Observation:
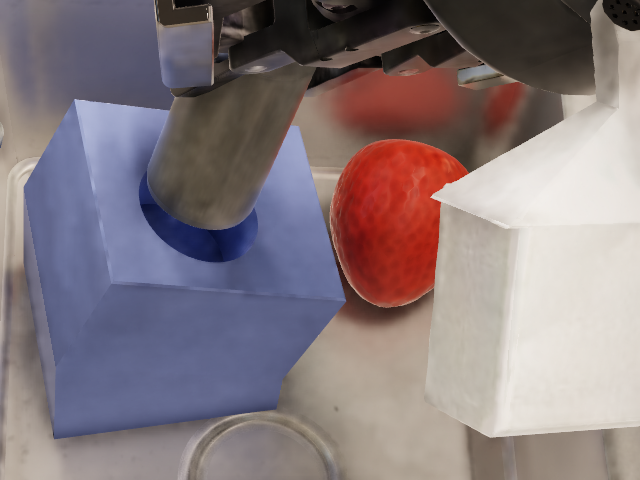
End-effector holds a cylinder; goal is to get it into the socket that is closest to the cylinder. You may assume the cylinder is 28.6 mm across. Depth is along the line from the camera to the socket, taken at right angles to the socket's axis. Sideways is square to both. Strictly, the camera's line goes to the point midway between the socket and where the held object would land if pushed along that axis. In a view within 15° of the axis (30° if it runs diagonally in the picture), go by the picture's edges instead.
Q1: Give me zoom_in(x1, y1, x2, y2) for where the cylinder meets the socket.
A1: zoom_in(30, 10, 370, 350)
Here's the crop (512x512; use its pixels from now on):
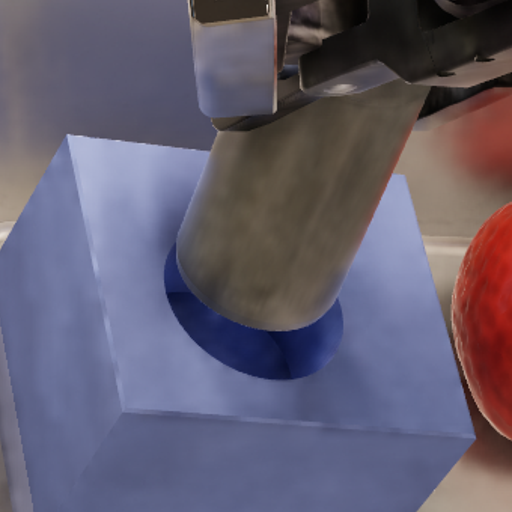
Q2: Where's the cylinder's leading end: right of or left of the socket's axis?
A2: Left
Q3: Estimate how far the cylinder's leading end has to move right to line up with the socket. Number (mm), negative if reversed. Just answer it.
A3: 2.4
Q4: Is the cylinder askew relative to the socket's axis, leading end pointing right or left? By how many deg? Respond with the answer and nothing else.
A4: Right, 9°
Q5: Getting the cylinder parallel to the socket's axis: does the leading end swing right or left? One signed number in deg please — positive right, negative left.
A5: -9
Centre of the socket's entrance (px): x=254, y=299
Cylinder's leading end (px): x=253, y=275
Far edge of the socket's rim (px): x=292, y=243
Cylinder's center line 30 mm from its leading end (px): x=309, y=141
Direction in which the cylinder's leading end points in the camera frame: [-0.34, 0.70, 0.62]
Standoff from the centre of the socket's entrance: 5.2 mm
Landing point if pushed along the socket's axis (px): x=241, y=292
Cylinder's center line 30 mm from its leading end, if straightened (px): x=327, y=166
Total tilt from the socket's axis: 11°
